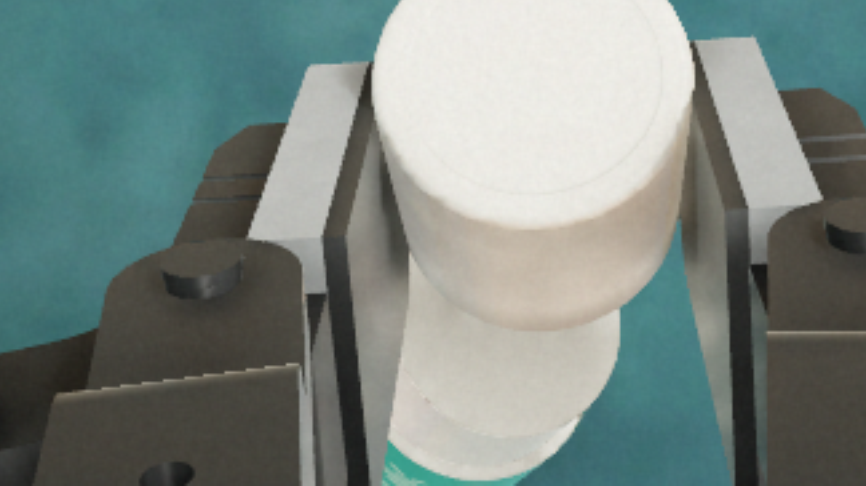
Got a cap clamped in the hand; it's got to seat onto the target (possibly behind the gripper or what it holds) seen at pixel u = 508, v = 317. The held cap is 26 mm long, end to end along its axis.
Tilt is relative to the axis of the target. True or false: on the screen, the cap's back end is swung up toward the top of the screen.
True

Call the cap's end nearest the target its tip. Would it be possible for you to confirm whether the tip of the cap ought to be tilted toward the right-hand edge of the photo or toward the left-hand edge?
It ought to be tilted toward the left-hand edge.

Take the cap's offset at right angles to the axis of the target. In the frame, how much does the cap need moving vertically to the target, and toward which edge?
7.8 mm, toward the bottom edge

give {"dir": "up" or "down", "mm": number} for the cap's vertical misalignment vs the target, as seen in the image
{"dir": "up", "mm": 7.8}
